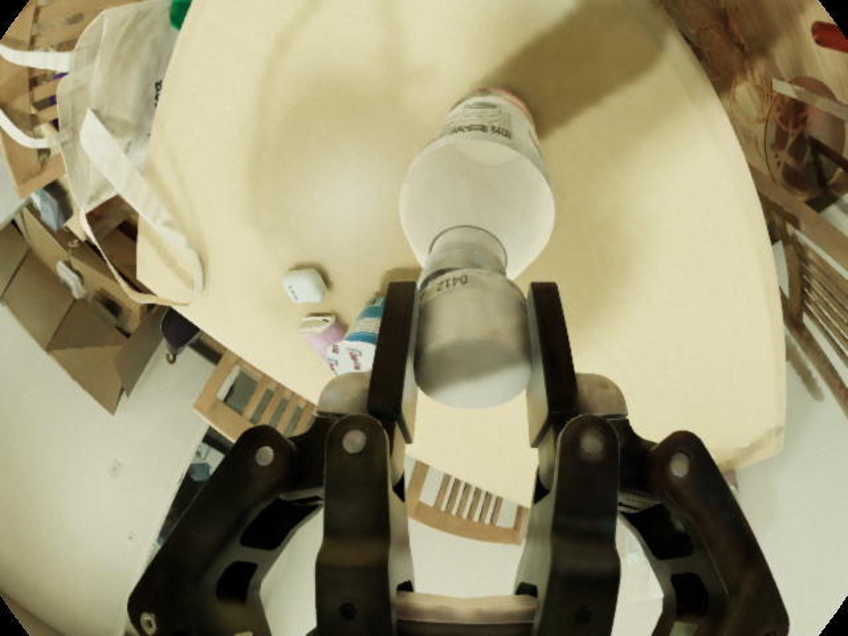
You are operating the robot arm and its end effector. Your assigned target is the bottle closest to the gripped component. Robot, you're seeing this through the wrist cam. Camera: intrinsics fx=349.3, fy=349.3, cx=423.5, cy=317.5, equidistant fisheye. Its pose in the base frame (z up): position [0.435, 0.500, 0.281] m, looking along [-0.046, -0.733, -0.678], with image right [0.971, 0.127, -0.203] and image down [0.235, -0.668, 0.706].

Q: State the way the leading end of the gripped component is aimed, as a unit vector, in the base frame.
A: [-0.11, -0.07, -0.99]
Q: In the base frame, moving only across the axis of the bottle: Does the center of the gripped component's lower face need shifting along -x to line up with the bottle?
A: yes
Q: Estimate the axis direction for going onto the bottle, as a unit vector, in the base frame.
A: [0.00, 0.00, -1.00]
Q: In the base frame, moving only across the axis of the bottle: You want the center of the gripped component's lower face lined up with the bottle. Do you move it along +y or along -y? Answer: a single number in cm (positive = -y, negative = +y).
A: -0.1
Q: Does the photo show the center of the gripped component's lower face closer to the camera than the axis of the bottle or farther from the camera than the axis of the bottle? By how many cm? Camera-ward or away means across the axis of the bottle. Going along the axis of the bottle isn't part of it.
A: farther, 0.1 cm
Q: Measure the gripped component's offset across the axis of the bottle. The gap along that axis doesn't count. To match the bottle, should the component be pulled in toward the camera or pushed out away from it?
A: Pulled in
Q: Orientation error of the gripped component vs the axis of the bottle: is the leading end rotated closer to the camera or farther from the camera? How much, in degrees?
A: farther, 4°
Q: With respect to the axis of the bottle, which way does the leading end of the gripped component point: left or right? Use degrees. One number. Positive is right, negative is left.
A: -6
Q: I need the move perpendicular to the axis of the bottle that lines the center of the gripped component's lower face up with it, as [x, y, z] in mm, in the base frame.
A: [-4.3, 0.6, 0.0]
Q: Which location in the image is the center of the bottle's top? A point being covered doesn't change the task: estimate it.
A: [459, 301]
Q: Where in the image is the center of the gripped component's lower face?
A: [472, 314]
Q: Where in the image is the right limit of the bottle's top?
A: [502, 308]
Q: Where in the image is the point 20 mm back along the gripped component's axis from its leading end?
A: [472, 368]
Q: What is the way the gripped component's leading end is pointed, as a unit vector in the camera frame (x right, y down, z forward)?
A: [0.09, -0.68, 0.73]
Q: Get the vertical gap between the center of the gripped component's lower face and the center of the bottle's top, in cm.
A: 0.3 cm
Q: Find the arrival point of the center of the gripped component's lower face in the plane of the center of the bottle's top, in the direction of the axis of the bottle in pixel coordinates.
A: [473, 306]
